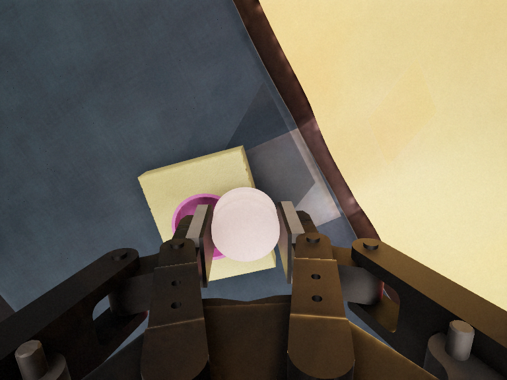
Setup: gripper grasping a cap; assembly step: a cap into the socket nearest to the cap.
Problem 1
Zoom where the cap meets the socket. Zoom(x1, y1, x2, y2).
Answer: zoom(130, 110, 370, 350)
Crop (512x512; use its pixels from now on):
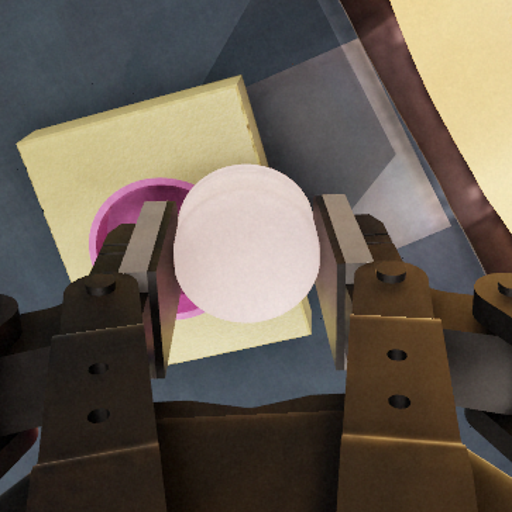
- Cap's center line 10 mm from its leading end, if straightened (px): (242, 245)
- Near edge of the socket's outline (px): (186, 189)
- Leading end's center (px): (246, 227)
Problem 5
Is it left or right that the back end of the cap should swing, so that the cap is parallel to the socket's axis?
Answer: Left
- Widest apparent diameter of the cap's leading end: 136 px
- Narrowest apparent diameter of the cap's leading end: 123 px
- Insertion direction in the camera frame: [0.06, -0.30, 0.95]
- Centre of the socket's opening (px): (165, 251)
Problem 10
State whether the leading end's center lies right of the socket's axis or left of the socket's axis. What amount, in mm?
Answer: 16.3 mm right
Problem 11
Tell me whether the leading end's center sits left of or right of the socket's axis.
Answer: Right
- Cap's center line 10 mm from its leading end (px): (246, 246)
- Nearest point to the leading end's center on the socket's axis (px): (162, 256)
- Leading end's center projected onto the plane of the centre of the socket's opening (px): (247, 222)
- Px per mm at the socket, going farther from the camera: 3.7
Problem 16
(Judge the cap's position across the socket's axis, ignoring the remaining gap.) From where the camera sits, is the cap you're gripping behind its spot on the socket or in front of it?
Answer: In front
